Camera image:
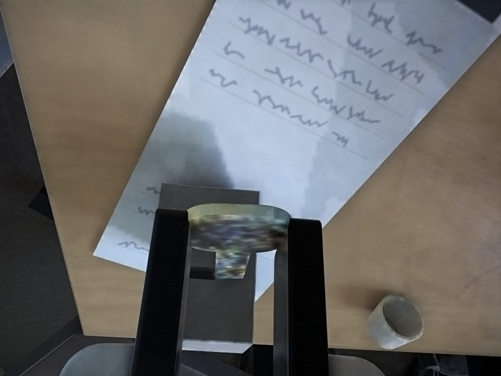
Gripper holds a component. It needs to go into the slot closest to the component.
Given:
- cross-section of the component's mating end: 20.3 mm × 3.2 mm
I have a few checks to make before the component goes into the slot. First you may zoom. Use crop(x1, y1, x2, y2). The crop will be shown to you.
crop(110, 160, 290, 340)
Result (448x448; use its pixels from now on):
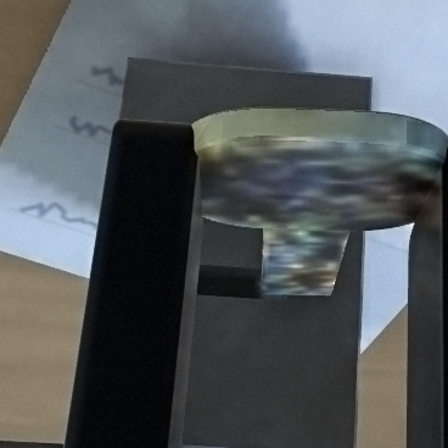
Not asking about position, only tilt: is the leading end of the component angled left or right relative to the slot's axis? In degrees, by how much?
Right, 1°
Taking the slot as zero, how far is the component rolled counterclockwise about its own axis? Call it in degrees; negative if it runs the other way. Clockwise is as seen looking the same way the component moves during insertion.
2
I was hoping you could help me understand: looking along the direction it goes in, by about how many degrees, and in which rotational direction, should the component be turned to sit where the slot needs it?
2° clockwise
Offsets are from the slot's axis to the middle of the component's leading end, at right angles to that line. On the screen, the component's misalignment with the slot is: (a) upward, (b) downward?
(b) downward
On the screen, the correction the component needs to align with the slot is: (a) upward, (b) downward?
(a) upward
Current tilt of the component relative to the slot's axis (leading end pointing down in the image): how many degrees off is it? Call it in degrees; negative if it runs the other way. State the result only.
0
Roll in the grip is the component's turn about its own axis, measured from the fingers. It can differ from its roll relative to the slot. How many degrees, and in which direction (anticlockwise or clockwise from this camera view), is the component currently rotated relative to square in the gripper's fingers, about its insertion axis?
2°, anticlockwise
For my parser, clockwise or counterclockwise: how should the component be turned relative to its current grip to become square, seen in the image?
clockwise
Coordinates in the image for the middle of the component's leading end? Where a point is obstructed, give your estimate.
(296, 282)
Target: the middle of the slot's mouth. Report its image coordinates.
(213, 280)
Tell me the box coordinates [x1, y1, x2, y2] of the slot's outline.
[136, 260, 289, 300]
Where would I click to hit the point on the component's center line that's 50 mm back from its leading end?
(323, 141)
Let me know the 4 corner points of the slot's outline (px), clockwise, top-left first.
(140, 260), (289, 270), (287, 300), (136, 290)
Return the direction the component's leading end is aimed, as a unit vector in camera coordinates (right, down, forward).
[-0.09, 0.40, 0.91]
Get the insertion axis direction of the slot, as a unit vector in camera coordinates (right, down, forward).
[-0.10, 0.40, 0.91]
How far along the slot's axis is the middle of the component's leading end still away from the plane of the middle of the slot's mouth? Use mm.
Unclear when looking along the axis: roughly 15 to 33 mm. A look from the side would help.
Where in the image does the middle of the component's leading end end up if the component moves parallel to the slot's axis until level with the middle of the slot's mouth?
(286, 325)
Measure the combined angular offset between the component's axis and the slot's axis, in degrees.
1°
